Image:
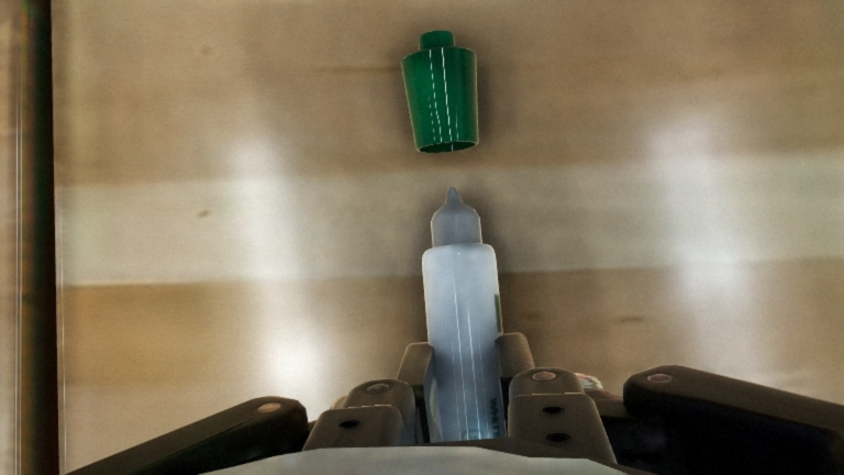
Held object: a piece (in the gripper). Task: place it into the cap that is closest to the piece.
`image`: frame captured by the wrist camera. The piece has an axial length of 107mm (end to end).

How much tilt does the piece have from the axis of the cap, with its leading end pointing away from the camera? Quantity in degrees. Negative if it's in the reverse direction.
7

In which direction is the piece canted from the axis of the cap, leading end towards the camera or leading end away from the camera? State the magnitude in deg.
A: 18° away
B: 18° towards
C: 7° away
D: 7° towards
C
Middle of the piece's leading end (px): (452, 187)
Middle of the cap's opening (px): (447, 147)
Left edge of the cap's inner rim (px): (418, 150)
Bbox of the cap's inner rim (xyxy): [419, 141, 475, 152]
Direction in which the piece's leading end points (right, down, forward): [-0.08, -0.98, 0.16]
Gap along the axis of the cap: 10 mm
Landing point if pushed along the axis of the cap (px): (448, 148)
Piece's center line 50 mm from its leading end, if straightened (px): (473, 394)
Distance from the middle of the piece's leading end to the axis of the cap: 2 mm
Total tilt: 7°
